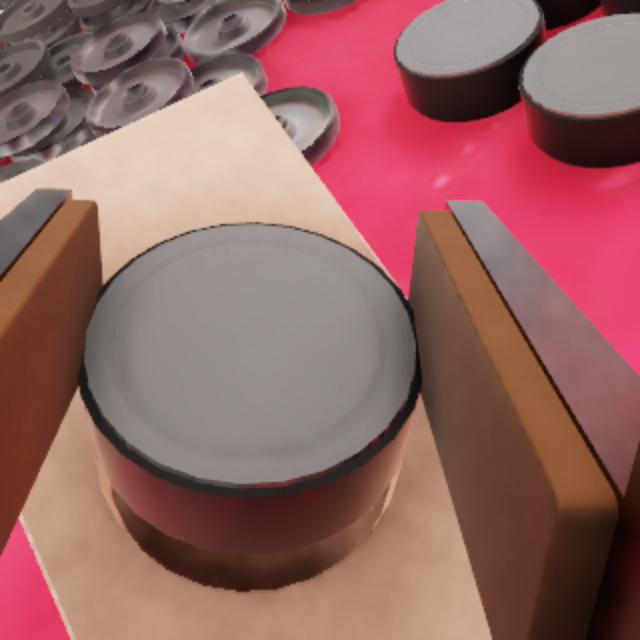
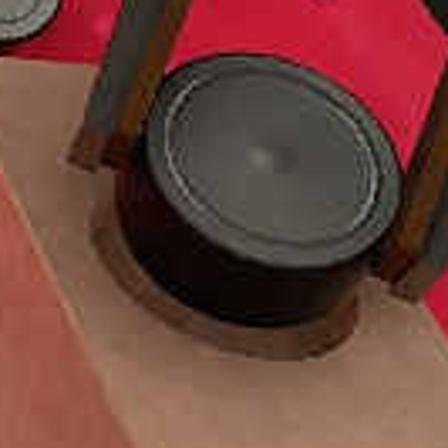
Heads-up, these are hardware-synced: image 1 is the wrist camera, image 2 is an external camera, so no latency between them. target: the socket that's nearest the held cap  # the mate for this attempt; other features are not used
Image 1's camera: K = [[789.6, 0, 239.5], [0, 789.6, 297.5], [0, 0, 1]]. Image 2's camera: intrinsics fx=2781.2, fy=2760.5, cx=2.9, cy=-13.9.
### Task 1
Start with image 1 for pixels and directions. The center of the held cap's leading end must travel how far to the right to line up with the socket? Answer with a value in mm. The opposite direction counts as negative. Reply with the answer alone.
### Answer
0
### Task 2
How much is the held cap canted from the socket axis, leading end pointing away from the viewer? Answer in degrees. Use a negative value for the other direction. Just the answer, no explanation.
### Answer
-16.5
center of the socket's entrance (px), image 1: (247, 427)
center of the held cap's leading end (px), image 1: (250, 414)
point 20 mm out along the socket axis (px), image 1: (242, 369)
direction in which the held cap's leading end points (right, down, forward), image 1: [0.01, 0.67, 0.74]
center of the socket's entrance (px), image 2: (225, 262)
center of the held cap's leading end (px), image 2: (240, 222)
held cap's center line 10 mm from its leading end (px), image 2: (264, 175)
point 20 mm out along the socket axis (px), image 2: (282, 142)
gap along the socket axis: 6 mm
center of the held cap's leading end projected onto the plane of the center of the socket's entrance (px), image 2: (222, 259)
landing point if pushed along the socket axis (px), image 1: (251, 430)
